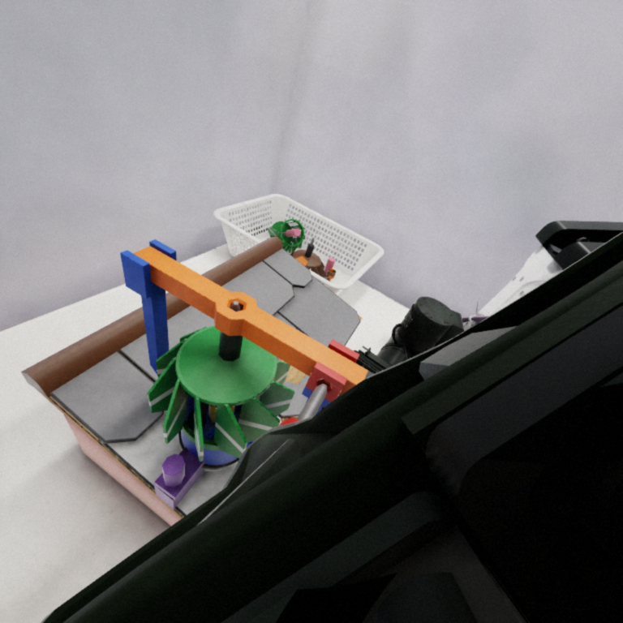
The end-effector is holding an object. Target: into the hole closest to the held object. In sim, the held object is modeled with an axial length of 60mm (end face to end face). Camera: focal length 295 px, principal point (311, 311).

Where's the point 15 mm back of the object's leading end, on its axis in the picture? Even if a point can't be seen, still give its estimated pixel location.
(312, 405)
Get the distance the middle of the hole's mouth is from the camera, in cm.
16.2 cm
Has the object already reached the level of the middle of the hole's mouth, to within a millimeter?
no
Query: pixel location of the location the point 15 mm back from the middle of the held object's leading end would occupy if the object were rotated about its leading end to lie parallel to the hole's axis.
(310, 409)
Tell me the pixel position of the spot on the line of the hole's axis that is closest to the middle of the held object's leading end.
(317, 396)
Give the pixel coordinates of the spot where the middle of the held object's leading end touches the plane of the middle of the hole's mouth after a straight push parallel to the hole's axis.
(329, 375)
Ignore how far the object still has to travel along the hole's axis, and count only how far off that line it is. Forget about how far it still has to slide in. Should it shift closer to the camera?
No
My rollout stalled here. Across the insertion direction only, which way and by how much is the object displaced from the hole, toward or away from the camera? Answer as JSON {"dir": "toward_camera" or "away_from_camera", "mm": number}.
{"dir": "toward_camera", "mm": 9.5}
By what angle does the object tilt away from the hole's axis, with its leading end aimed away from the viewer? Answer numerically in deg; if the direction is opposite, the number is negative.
11
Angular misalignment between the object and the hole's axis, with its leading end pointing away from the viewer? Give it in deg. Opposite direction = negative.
11
